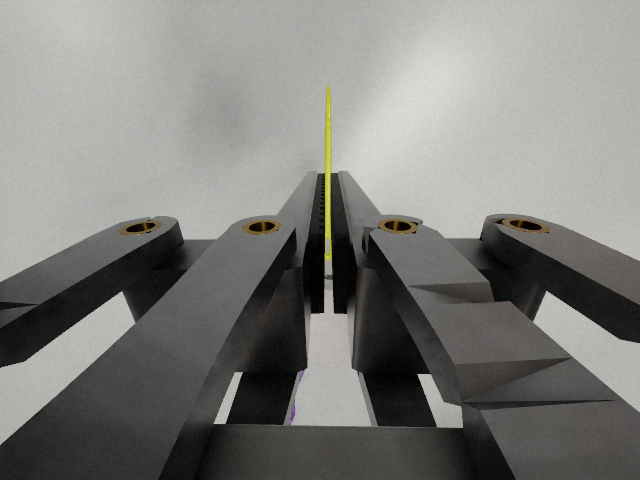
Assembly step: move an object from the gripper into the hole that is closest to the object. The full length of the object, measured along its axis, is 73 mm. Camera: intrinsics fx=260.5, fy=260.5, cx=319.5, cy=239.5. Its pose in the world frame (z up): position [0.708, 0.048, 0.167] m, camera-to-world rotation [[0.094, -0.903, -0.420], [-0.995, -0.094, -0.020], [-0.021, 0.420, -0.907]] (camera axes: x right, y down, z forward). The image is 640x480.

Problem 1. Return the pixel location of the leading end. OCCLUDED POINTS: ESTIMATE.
[327, 260]

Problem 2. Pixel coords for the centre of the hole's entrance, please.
[329, 277]

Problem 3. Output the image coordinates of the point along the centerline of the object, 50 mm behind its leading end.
[328, 150]

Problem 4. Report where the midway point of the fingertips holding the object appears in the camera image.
[327, 197]

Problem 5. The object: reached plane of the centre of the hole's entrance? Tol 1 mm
no

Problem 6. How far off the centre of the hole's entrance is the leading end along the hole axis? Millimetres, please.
6.6 mm

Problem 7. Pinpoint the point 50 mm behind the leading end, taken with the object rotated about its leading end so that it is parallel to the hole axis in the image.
[340, 151]

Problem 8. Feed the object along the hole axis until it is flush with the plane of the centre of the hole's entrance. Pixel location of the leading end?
[326, 272]

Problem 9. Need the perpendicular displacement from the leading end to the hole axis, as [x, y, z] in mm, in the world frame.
[0.0, -1.8, 3.9]

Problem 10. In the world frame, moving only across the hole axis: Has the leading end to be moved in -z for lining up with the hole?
no

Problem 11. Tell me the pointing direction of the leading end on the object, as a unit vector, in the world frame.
[-0.99, -0.10, 0.00]

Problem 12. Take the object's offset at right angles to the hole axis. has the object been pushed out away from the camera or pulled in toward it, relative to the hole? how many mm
pushed out away from the camera, 3.8 mm

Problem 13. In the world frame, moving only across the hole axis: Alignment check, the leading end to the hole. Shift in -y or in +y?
-y

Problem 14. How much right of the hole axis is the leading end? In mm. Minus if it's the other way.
-2.1

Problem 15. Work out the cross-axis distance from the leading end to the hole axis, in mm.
4.3 mm
